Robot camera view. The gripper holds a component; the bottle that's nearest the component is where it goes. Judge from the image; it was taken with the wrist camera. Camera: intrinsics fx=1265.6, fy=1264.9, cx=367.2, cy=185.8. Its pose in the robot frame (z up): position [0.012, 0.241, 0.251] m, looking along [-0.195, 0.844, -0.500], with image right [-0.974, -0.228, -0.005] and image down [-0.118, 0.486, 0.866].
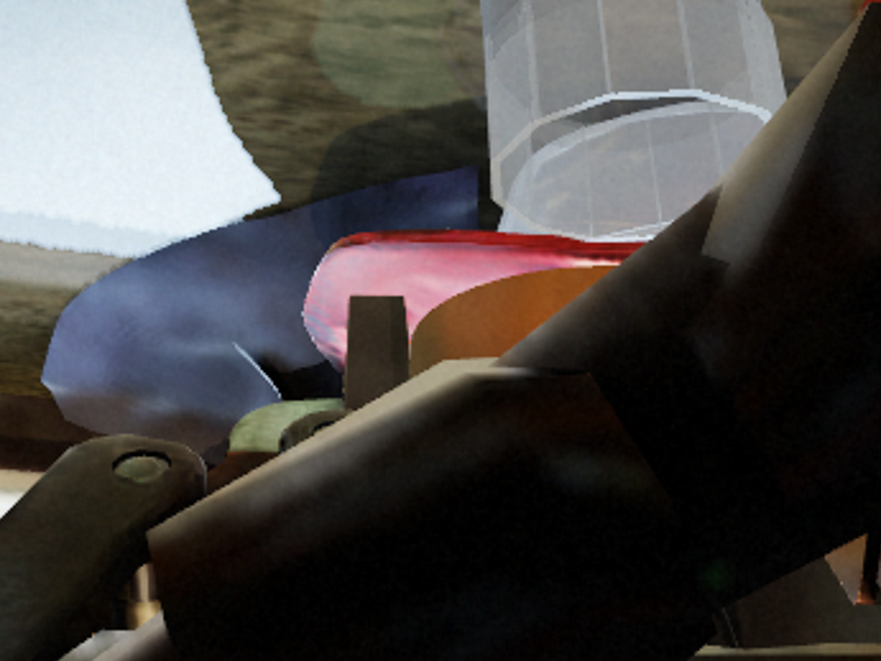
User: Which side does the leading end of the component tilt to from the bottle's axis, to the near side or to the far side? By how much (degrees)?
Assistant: 0°
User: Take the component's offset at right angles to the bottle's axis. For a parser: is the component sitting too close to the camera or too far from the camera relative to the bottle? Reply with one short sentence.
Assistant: It is too far from the camera.
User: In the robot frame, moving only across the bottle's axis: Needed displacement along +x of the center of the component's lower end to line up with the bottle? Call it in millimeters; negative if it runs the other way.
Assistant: -7.0
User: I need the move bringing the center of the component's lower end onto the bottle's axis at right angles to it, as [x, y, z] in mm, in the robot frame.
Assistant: [-7.0, -8.0, 0.0]
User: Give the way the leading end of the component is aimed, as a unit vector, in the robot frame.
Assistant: [0.00, 0.00, -1.00]
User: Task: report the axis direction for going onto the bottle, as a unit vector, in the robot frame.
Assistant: [0.00, 0.00, -1.00]
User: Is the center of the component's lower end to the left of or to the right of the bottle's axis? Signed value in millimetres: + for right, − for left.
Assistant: -9.7
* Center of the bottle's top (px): x=639, y=172
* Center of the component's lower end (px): x=582, y=340
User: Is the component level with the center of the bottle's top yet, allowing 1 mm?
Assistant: No
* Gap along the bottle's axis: 22.1 mm
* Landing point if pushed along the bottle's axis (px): x=569, y=194
